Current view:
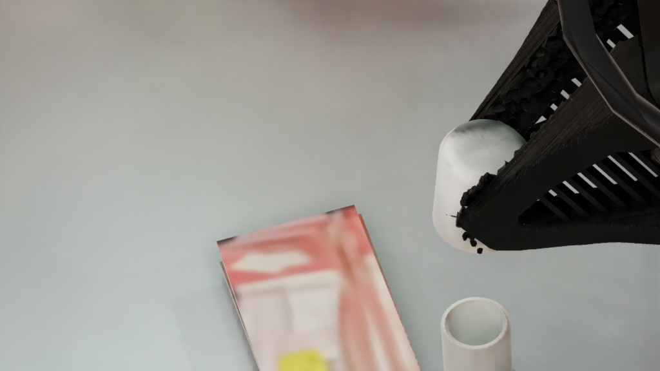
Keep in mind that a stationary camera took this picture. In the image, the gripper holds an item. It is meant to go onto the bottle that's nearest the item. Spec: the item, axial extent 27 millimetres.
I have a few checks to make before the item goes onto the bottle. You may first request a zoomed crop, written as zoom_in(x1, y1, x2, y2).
zoom_in(330, 41, 660, 371)
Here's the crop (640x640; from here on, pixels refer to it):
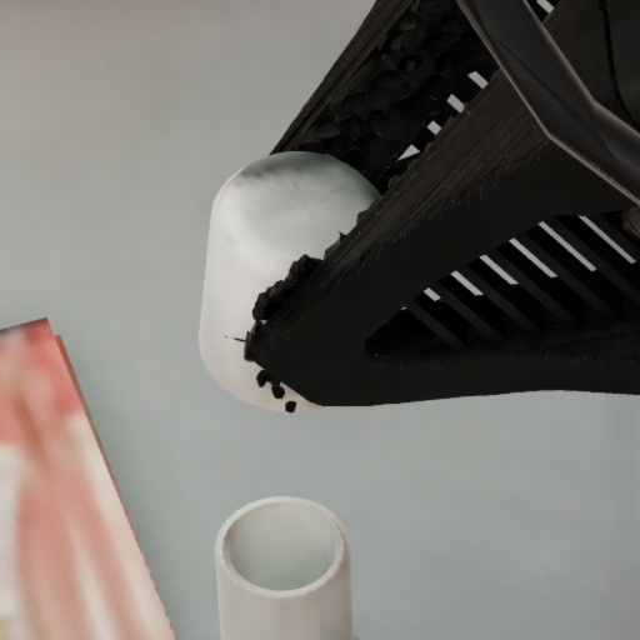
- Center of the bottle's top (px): [282, 548]
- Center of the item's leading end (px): [286, 344]
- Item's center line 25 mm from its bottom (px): [301, 218]
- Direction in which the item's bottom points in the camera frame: [-0.03, 0.66, 0.75]
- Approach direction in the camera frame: [0.08, 0.67, 0.74]
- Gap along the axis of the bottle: 39.1 mm
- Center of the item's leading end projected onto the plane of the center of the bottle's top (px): [296, 529]
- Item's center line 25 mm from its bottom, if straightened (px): [280, 217]
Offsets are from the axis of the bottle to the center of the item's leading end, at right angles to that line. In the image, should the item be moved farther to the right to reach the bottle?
No
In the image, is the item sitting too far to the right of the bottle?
Yes
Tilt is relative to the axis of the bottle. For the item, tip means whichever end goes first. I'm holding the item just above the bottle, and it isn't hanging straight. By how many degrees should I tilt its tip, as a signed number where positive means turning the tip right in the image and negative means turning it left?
6°
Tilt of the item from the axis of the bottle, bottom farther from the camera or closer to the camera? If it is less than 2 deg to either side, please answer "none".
none
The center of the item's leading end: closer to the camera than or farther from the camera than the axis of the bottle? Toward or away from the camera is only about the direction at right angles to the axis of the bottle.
Farther
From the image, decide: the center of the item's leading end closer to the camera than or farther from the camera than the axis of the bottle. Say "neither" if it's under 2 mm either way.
Farther
